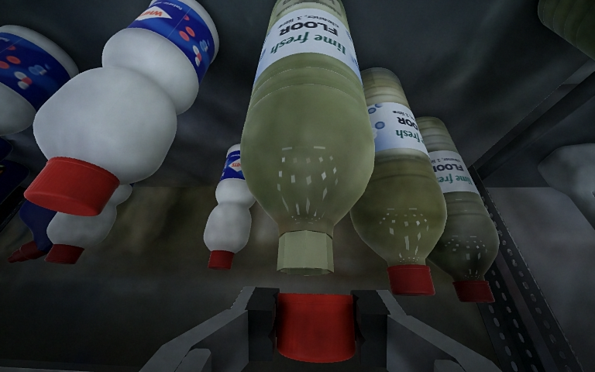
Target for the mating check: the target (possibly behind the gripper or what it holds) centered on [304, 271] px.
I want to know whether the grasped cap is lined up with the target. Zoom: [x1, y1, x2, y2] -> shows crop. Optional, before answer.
[230, 242, 360, 372]
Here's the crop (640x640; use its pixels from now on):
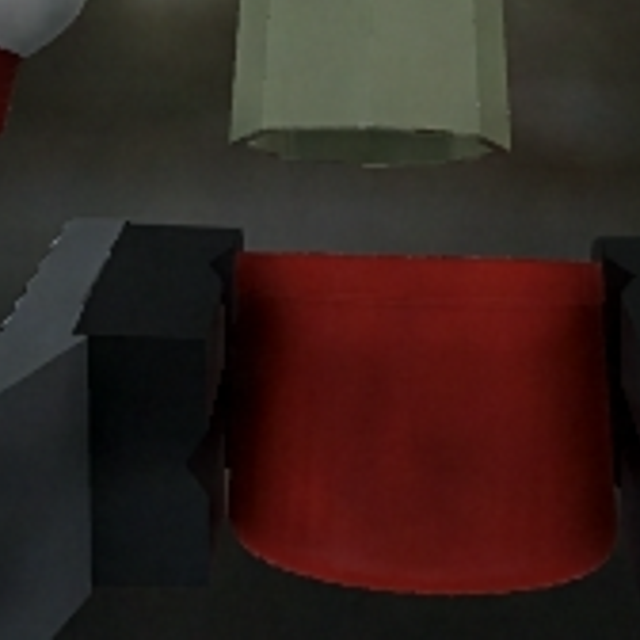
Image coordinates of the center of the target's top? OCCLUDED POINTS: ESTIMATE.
(367, 148)
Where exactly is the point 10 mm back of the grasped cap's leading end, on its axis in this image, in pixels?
(418, 398)
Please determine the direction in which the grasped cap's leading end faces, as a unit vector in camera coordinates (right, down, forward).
[0.02, -0.88, 0.47]
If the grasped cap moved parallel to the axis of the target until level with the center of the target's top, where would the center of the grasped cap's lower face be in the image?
(414, 146)
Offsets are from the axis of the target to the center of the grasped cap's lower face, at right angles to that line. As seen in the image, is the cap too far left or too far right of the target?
Too far right
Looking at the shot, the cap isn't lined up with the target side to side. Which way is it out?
Right
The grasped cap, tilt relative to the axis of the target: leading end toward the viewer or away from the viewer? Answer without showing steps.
toward
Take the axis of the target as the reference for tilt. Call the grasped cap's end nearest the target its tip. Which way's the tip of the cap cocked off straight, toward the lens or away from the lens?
Toward
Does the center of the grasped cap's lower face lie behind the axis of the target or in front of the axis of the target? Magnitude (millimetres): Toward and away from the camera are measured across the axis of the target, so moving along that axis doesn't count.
Hard to tell from this view: somewhere between 9.0 mm in front and 1.0 mm behind. I'd look again from closer, or from another side.
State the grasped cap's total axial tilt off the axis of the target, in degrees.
3°
